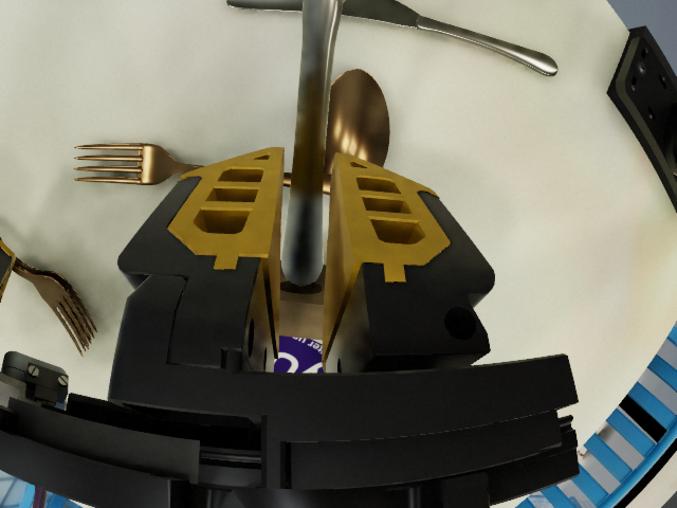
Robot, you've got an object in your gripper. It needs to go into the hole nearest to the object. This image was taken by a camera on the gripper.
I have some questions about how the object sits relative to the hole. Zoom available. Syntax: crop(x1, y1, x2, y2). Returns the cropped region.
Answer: crop(250, 150, 420, 320)
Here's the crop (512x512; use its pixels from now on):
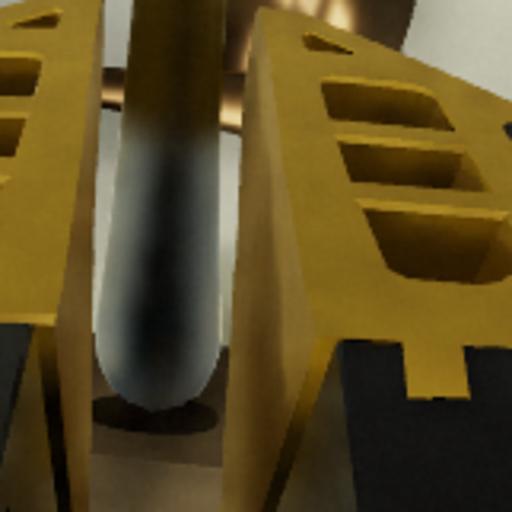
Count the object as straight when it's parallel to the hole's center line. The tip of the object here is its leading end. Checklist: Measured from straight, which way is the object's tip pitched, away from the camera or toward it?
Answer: The tip is pitched 2° away from the camera.
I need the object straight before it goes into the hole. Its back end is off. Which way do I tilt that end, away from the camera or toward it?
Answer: Away from the camera.
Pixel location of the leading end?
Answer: (154, 400)
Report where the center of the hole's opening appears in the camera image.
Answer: (152, 414)
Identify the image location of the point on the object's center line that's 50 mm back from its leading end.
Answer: (176, 107)
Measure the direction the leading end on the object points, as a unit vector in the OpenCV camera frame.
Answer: [-0.12, 0.71, 0.70]
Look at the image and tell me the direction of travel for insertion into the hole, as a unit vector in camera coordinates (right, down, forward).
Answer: [-0.12, 0.73, 0.67]
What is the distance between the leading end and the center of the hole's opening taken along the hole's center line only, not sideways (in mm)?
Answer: 5.1 mm
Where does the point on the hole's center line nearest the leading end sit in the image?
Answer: (154, 390)
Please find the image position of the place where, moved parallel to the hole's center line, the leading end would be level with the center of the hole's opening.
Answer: (152, 423)
